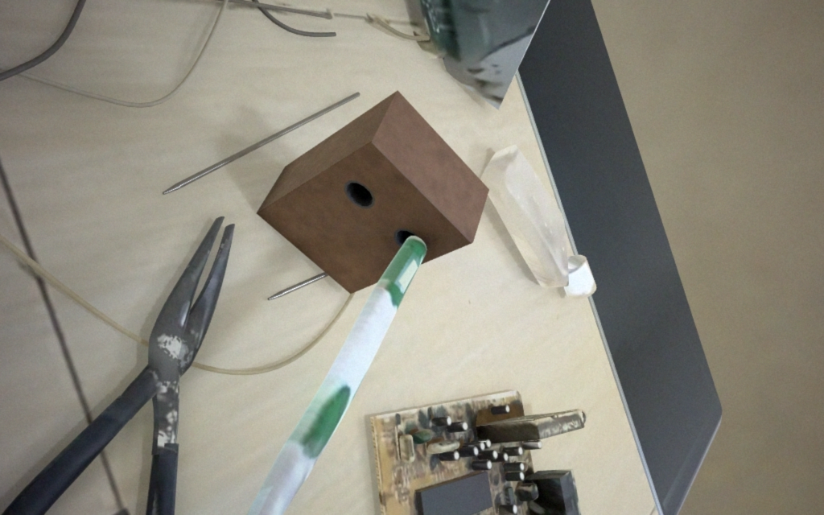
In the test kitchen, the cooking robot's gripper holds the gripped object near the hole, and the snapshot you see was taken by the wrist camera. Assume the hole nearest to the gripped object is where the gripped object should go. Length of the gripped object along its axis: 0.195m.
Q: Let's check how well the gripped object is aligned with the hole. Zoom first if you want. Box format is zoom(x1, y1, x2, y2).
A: zoom(330, 210, 460, 340)
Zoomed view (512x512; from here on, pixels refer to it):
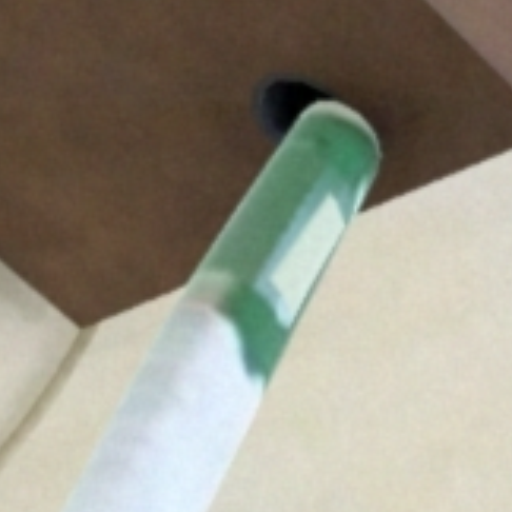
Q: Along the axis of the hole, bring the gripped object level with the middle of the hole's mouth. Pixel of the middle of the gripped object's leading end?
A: (345, 128)
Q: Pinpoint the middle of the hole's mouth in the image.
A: (307, 122)
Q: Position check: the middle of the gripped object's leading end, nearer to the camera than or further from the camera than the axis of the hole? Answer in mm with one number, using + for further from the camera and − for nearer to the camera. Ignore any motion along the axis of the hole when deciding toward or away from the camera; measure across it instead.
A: -1.4
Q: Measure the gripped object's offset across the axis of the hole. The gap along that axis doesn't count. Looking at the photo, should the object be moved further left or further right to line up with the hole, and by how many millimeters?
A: Further left, 4.1 mm
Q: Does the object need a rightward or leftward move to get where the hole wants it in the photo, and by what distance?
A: Leftward, 4.1 mm
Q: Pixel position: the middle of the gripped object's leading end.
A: (340, 142)
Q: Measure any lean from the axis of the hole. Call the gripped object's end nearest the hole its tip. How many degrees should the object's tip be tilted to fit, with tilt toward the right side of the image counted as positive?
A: -6°
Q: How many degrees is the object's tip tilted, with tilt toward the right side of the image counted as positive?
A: 6°
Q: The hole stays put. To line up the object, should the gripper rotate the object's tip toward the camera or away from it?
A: Rotate the tip 10° toward the camera.
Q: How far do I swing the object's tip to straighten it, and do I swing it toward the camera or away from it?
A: 10°, toward the camera
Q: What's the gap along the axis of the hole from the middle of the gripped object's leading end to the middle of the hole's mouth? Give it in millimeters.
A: 2.1 mm
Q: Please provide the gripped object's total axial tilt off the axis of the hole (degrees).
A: 12 deg
